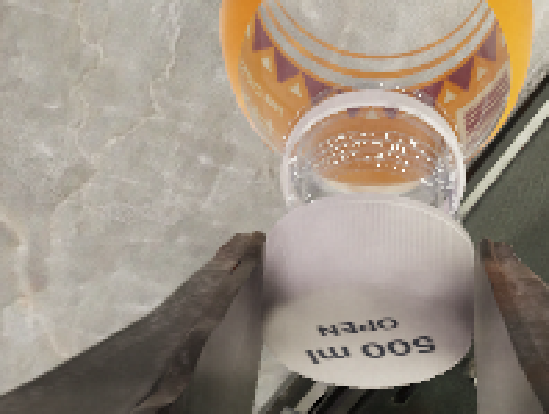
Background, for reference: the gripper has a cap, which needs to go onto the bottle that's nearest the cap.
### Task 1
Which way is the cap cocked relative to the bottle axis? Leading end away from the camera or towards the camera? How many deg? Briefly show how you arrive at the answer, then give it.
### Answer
If it were straight, the cap would be seen about 38° from end-on
It's seen about 56° from end-on
Its back end leans 56 - 38 = 18° away from the camera, so its leading end points towards the camera
=> Towards, 18°

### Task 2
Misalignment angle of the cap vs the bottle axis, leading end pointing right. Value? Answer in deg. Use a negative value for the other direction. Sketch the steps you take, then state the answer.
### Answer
Leading end at (369, 256)
10 mm back along its center line: (367, 316)
If it were straight, that would be at (367, 302)
The difference has a component of 0.1 px left
At about 7.27 px/mm, that's 0.1 / 7.27 = 0.0 mm
Its back end leans asin(0.0 / 10) = 0° that way
=> 0
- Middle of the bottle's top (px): (369, 230)
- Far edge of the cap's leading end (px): (367, 311)
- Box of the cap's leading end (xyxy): [264, 192, 473, 311]
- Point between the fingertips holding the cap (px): (369, 233)
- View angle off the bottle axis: 37°
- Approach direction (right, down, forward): [0.02, -0.58, 0.81]
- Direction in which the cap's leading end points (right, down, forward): [0.02, -0.79, 0.61]
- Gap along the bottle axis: 6.6 mm
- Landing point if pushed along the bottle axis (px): (370, 229)
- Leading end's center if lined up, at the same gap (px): (368, 257)
